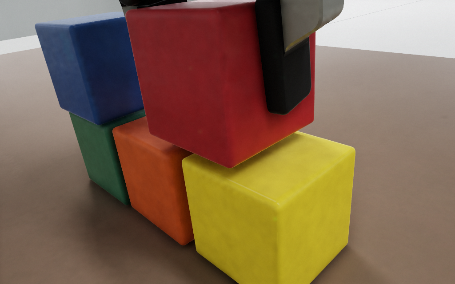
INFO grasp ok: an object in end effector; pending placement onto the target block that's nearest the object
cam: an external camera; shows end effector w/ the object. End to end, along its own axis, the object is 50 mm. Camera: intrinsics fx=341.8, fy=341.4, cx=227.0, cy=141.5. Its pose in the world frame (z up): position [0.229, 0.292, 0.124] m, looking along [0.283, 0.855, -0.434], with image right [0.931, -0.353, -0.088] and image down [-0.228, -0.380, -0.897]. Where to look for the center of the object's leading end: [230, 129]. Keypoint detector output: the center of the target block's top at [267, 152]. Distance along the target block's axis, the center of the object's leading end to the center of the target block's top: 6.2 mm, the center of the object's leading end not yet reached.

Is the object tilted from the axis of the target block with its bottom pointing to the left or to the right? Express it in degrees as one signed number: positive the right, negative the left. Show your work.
Bottom at [230, 129]
30 mm back along its center line: [224, 57]
If it were straight, that would be at [224, 57]
The difference has a component of 0.2 px to the left
At about 2.63 px/mm, that's 0.2 / 2.63 = 0.1 mm
Its top leans asin(0.1 / 30) = 0° that way
Answer: 0

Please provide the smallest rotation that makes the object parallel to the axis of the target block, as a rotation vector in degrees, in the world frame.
[0, 0, 0]

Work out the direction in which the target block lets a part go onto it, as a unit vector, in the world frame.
[0.00, 0.00, -1.00]

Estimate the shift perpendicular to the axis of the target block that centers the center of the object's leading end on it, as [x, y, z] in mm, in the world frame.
[8.7, -15.5, 0.0]

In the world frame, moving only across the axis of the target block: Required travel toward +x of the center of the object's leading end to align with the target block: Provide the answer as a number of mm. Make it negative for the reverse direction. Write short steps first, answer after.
Move to the right ≈ 13.9 mm, along [0.93, -0.38, 0.00]
Move away from the viewer ≈ -11.0 mm, along [0.38, 0.93, 0.00]
x: 13.9 × 0.93 + -11.0 × 0.38 = 8.7 mm
Answer: 8.7

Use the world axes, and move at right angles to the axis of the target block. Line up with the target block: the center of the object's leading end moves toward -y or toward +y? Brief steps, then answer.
Move to the right ≈ 13.9 mm, along [0.93, -0.38, 0.00]
Move away from the viewer ≈ -11.0 mm, along [0.38, 0.93, 0.00]
y: 13.9 × -0.38 + -11.0 × 0.93 = -15.5 mm
Answer: -y

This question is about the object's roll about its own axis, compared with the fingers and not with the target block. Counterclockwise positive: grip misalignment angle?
-8°

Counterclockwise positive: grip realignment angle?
+8°

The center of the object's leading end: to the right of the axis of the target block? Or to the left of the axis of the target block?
left

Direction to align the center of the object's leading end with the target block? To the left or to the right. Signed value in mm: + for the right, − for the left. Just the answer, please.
13.9

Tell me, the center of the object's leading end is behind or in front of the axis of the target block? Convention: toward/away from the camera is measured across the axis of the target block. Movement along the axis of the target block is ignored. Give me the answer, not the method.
behind

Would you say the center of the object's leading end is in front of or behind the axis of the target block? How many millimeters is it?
11.0 mm behind

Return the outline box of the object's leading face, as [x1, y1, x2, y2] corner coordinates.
[148, 102, 315, 171]

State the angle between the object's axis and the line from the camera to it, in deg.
67

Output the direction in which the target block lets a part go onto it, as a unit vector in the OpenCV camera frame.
[0.09, 0.90, 0.43]

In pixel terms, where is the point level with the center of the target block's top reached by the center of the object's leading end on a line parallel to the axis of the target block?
[232, 142]

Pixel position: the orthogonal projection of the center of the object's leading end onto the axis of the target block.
[266, 138]
